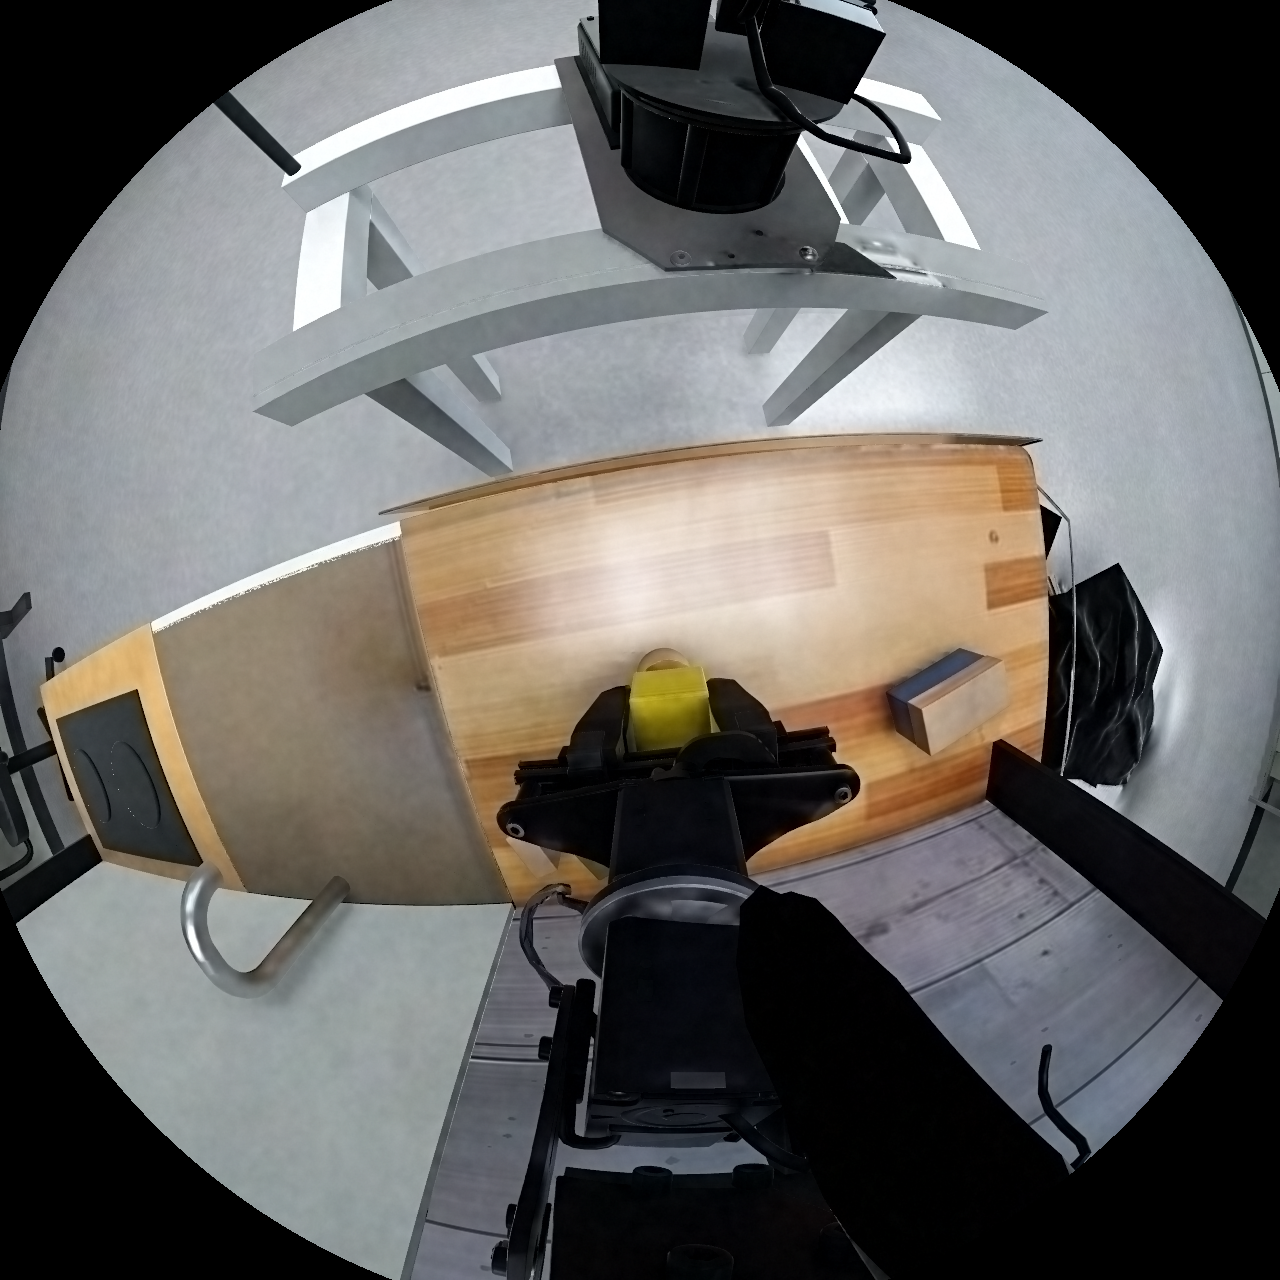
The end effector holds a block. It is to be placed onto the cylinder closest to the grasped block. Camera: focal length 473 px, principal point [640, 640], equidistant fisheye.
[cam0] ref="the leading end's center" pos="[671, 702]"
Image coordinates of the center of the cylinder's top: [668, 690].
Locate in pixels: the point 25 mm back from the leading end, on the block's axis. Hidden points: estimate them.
[672, 729]
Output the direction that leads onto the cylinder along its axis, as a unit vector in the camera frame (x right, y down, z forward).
[-0.02, -0.16, 0.99]
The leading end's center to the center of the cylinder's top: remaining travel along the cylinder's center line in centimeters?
1.8 cm
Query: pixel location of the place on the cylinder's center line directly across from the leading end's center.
[671, 702]
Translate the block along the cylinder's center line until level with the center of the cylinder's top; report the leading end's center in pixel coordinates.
[667, 690]
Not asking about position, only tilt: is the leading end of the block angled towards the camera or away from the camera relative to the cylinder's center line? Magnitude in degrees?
towards, 5 degrees
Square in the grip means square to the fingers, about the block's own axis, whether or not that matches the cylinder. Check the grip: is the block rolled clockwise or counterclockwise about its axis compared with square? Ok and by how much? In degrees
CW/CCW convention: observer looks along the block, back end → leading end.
clockwise, 1 degree
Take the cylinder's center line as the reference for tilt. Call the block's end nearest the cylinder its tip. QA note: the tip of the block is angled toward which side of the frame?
Right
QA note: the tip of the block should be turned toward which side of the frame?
Left
